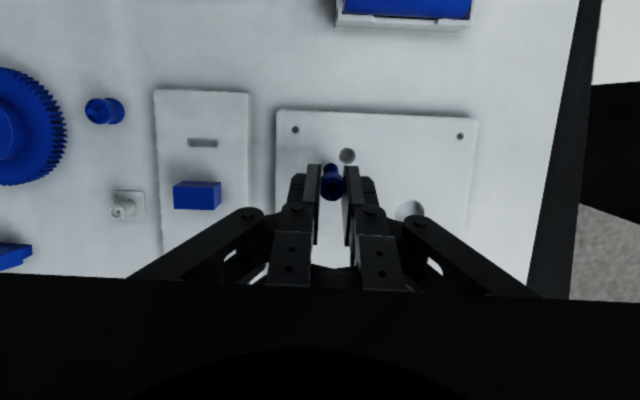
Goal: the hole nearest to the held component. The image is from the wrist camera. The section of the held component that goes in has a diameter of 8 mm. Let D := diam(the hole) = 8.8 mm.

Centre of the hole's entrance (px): (347, 156)
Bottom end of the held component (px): (330, 169)
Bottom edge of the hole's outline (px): (347, 164)
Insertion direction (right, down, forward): [-0.02, -0.24, 0.97]
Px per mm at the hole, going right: 1.8
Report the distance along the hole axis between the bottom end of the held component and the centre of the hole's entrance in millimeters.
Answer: Hard to tell from nearly end-on: roughly 0 to 15 mm. A side view would settle it.
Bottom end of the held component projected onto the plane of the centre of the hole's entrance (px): (330, 168)
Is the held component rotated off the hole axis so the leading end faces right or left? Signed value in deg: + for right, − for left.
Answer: 1
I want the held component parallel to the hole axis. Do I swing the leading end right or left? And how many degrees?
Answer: Left, 1 deg
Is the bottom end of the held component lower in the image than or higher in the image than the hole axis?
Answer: Lower
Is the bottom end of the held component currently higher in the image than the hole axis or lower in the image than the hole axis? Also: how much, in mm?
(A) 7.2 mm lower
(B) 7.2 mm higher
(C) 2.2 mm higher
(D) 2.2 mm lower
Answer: A
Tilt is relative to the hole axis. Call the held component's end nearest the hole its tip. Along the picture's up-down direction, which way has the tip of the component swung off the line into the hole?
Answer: Upward
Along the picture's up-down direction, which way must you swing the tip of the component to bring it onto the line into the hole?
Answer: Downward
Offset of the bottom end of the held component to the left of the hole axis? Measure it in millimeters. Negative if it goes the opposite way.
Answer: 9.2
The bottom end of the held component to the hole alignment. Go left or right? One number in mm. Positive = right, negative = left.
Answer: 9.2
